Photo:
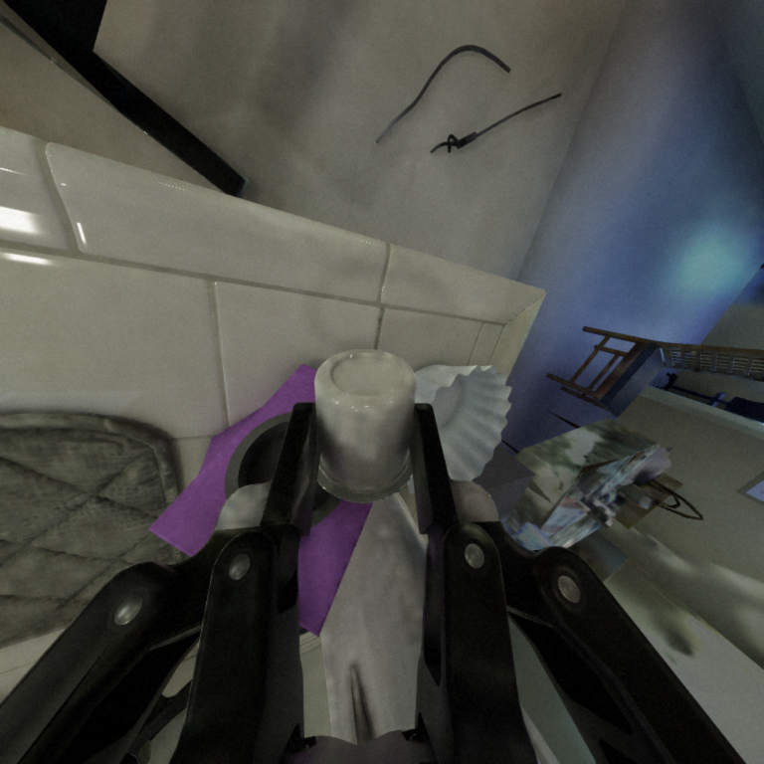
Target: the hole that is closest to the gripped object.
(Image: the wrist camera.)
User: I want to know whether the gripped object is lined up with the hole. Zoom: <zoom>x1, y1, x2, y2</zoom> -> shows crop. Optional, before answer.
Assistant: <zoom>180, 300, 510, 630</zoom>
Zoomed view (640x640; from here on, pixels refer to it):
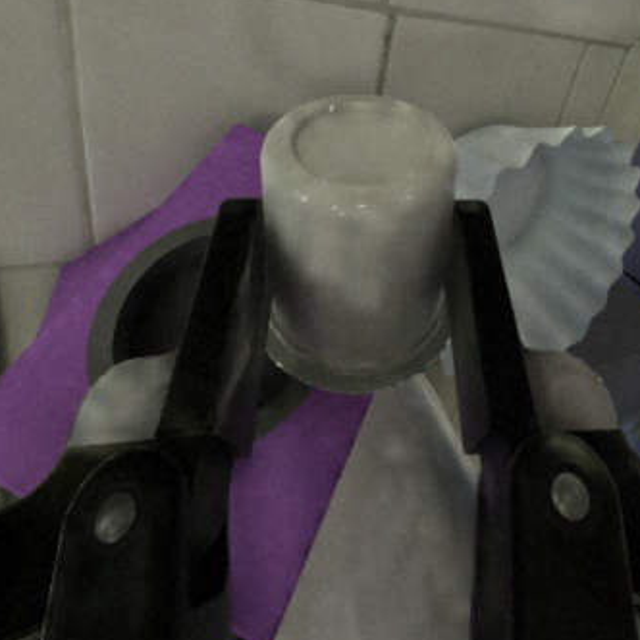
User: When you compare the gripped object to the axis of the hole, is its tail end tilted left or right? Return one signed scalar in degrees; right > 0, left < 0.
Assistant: 0
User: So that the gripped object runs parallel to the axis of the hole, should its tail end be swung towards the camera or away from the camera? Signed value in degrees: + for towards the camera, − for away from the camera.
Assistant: 16
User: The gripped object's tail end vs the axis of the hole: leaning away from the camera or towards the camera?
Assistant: away
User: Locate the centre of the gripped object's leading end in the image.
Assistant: (357, 288)
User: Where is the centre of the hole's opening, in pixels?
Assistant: (219, 318)
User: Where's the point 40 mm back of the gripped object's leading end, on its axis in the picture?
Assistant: (361, 160)
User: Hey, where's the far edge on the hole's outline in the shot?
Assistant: (214, 233)
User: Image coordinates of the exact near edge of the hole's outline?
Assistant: (224, 425)
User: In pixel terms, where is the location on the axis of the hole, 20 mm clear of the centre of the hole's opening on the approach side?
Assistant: (204, 291)
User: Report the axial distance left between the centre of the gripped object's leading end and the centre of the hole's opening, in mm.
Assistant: 19.0 mm
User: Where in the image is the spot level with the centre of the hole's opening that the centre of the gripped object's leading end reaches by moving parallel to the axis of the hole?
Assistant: (351, 312)
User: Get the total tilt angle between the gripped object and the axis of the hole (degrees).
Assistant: 16°
